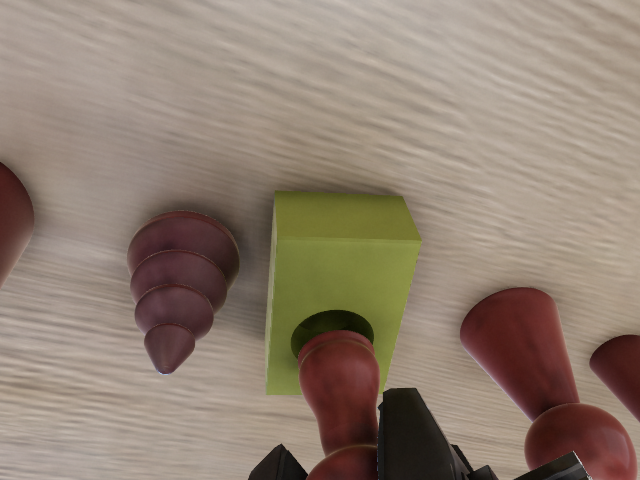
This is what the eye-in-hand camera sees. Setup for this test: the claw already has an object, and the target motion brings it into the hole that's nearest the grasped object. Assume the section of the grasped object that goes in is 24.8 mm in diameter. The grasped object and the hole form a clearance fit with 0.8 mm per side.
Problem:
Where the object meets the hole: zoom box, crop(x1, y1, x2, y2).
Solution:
crop(220, 240, 460, 480)
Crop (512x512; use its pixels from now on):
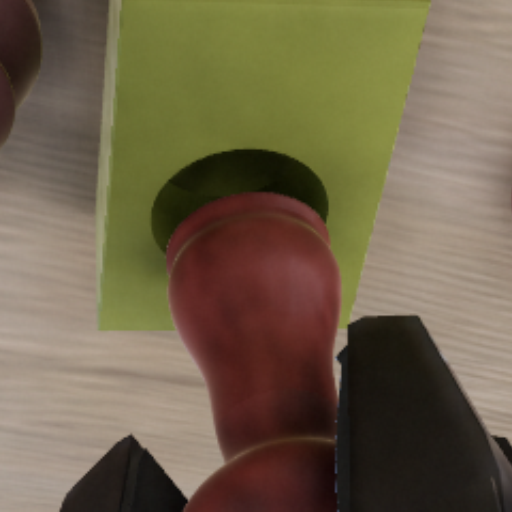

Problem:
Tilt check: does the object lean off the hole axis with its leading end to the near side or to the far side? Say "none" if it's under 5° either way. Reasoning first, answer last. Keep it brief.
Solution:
Leading end at (247, 250)
30 mm back along its center line: (277, 421)
If it were straight, that would be at (275, 425)
The difference has a component of 3.4 px to the near side
At about 4.77 px/mm, that's 3.4 / 4.77 = 0.7 mm
Its tail end leans asin(0.7 / 30) = 1° that way, so its leading end points to the far side
Answer: none

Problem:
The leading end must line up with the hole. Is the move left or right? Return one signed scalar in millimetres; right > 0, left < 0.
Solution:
-0.3

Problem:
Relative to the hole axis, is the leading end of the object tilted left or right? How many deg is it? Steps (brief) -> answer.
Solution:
Leading end at (247, 250)
30 mm back along its center line: (277, 421)
If it were straight, that would be at (275, 425)
The difference has a component of 2.5 px right
At about 7.88 px/mm, that's 2.5 / 7.88 = 0.3 mm
Its tail end leans asin(0.3 / 30) = 1° that way, so its leading end points left
Answer: left, 1°

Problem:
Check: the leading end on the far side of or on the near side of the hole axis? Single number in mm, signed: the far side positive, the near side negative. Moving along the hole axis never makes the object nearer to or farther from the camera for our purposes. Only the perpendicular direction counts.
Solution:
4.6

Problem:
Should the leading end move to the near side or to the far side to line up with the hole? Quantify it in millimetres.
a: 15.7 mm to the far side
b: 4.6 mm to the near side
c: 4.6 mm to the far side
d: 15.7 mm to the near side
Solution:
b
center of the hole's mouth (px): (240, 216)
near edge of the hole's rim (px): (229, 150)
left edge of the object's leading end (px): (165, 263)
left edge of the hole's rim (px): (151, 230)
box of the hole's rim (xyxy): [151, 148, 328, 277]
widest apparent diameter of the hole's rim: 179 px
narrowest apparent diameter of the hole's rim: 127 px
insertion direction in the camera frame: [-0.10, -0.57, 0.82]
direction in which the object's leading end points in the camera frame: [-0.10, -0.55, 0.83]
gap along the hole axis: 2.6 mm
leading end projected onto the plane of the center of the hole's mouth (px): (245, 237)
